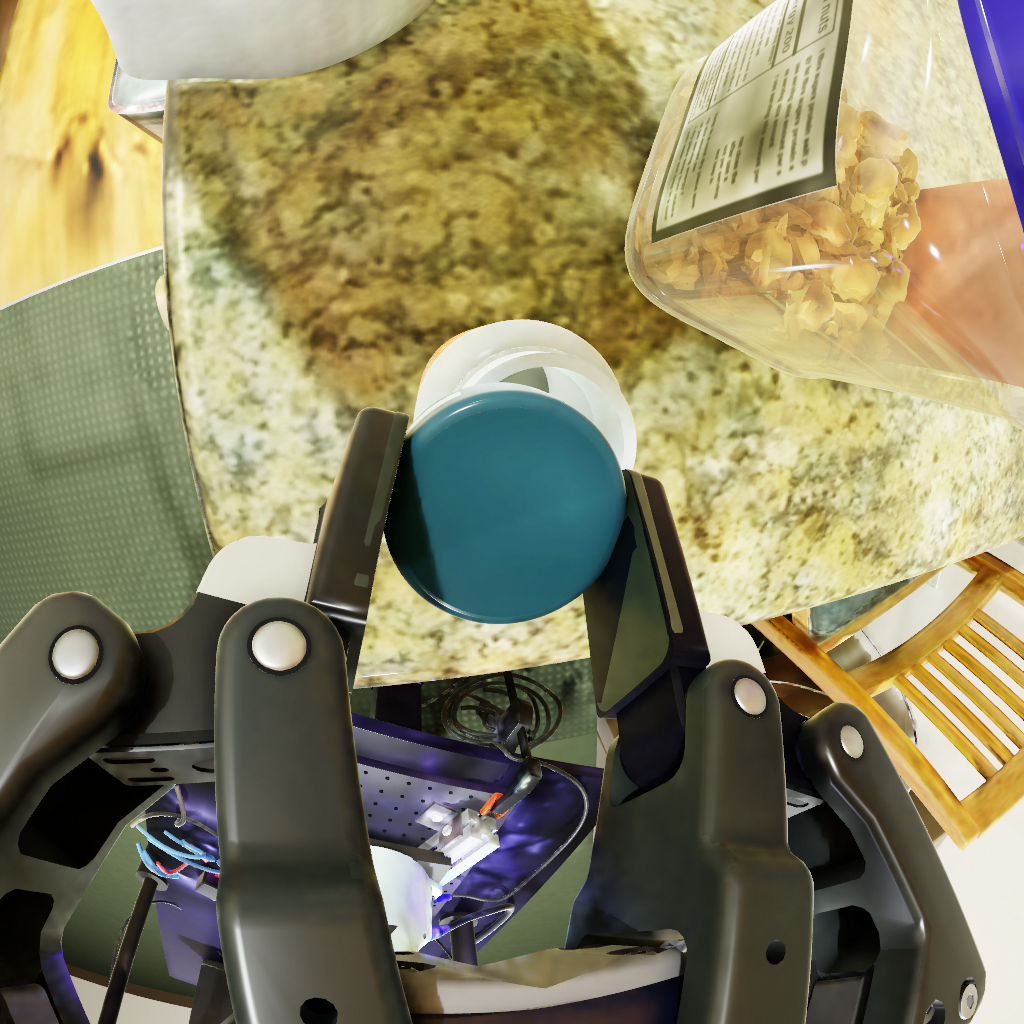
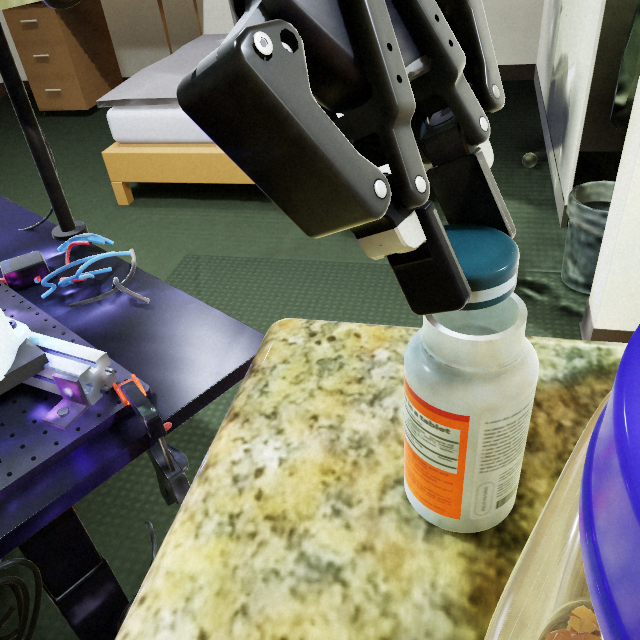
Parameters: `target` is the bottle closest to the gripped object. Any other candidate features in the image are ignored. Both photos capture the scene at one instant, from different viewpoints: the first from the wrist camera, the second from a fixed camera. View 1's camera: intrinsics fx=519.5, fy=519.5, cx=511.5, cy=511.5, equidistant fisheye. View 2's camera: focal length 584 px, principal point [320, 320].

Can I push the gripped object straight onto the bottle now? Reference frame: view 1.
Not yet. Shift the gripped object 10 mm right and 6 mm up in the image. Then guide it straight on.
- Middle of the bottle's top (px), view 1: [545, 450]
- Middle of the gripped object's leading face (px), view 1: [497, 492]
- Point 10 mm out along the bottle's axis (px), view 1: [559, 463]
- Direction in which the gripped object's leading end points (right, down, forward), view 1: [-0.16, -0.33, 0.93]
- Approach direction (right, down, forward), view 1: [-0.16, -0.32, 0.93]
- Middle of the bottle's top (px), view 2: [474, 308]
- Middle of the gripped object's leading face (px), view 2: [461, 280]
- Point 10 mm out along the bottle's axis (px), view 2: [476, 285]
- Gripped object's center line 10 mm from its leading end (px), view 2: [462, 257]
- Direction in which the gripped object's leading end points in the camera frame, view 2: [0.10, 0.80, 0.60]
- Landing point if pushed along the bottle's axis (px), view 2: [460, 291]
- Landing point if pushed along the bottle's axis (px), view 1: [494, 484]
